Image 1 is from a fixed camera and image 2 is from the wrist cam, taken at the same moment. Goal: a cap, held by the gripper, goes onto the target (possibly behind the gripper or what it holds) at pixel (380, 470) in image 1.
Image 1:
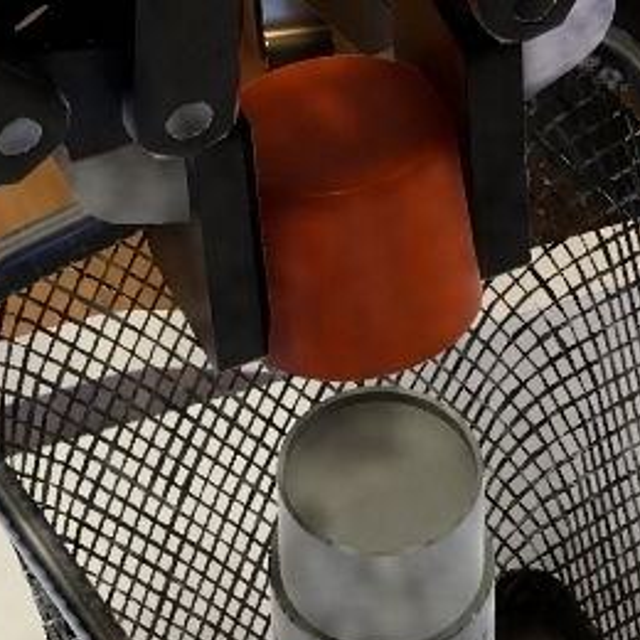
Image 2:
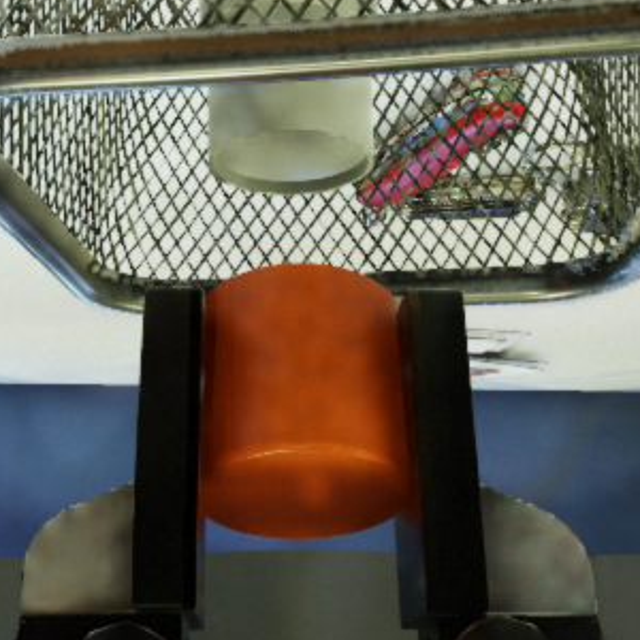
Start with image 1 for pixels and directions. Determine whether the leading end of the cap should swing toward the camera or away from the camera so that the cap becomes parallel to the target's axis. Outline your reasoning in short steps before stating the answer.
Leading end at [361, 307]
20 mm back along its center line: [335, 161]
If it were straight, that would be at [358, 197]
The difference has a component of 42.2 px away from the camera
At about 7.32 px/mm, that's 42.2 / 7.32 = 5.8 mm
Its rear end leans asin(5.8 / 20) = 17° that way, so its leading end points toward the camera
Answer: away
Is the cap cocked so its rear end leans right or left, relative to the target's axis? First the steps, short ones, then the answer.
Leading end at [361, 307]
20 mm back along its center line: [335, 161]
If it were straight, that would be at [358, 197]
The difference has a component of 23.1 px left
At about 9.22 px/mm, that's 23.1 / 9.22 = 2.5 mm
Its rear end leans asin(2.5 / 20) = 7° that way, so its leading end points right
Answer: left
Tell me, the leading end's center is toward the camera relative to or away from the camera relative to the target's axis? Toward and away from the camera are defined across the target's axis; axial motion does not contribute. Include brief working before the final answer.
Image 1: leading end at [361, 307], target at [380, 470]
Image 2: leading end at [297, 322], target at [290, 165]
Let g be the gap along the axis, d the offset away from image 1's camera, and s the offset to the right in image 1
s ≈ -1.8 mm
In image 1 it looks 18.2 mm out along the axis: 0.57 g + 0.83 d = 18.2
In image 2 it looks 20.8 mm out along the axis: 0.92 g - 0.35 d + 0.17 s = 20.8
Solving: g = 24.8 mm, d = 4.9 mm
Answer: away
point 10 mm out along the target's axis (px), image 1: [379, 420]
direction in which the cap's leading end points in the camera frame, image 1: [0.15, 0.76, 0.64]
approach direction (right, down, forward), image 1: [0.02, 0.54, 0.84]
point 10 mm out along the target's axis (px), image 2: [291, 230]
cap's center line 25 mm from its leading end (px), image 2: [302, 497]
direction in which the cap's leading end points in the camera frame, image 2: [-0.01, -0.82, 0.57]
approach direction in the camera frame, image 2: [-0.01, -0.96, 0.28]
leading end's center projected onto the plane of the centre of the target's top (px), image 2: [294, 149]
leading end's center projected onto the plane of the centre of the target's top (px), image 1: [363, 434]
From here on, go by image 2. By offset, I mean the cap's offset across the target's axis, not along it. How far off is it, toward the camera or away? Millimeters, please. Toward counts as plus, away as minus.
+5.3 mm
